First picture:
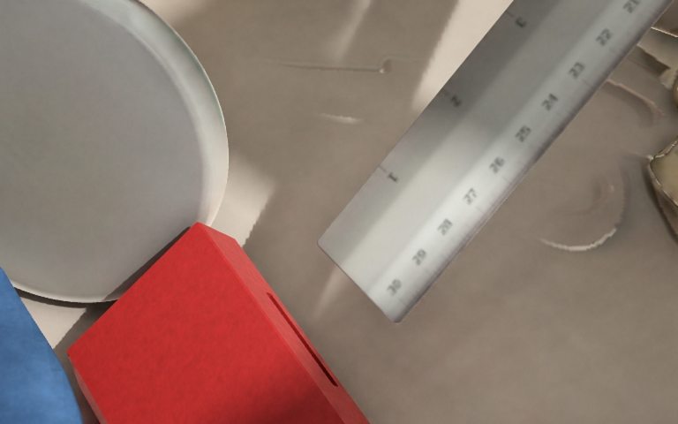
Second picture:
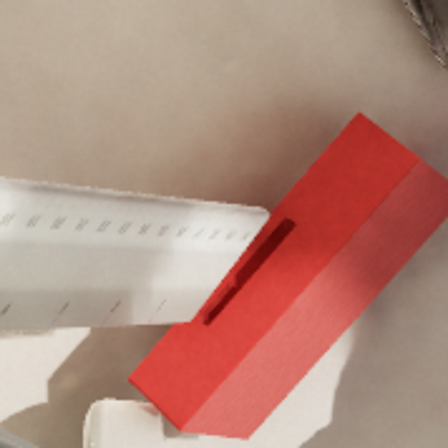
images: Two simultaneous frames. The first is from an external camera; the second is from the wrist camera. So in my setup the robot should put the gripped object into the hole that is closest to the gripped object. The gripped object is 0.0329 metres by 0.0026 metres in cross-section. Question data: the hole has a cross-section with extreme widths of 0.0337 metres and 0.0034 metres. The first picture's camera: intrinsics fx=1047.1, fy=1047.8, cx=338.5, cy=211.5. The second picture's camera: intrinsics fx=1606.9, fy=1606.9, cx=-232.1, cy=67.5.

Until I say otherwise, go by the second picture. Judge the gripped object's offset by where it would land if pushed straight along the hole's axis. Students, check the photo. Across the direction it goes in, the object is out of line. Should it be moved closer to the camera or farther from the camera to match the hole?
Farther

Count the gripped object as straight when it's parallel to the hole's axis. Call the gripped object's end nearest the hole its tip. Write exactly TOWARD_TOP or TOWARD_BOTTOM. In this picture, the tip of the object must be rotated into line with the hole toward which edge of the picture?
TOWARD_BOTTOM

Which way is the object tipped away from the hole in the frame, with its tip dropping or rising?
rising

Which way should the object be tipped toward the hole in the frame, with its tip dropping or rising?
dropping

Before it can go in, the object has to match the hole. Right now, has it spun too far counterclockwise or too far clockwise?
counterclockwise

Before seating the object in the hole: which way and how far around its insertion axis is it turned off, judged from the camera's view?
counterclockwise 2°
